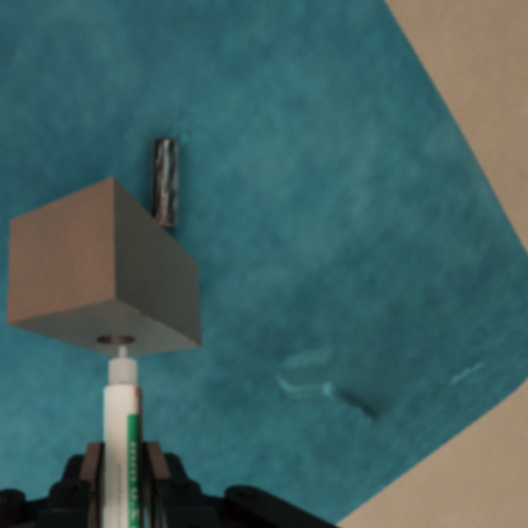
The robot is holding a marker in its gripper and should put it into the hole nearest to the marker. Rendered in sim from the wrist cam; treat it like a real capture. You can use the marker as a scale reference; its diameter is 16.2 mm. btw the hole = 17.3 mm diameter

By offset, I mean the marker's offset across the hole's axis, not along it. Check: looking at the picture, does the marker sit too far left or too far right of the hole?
Too far right

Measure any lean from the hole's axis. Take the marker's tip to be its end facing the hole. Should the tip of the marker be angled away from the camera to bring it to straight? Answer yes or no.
no

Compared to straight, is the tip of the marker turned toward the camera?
No

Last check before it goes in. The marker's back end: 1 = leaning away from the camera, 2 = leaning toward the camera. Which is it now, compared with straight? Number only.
2
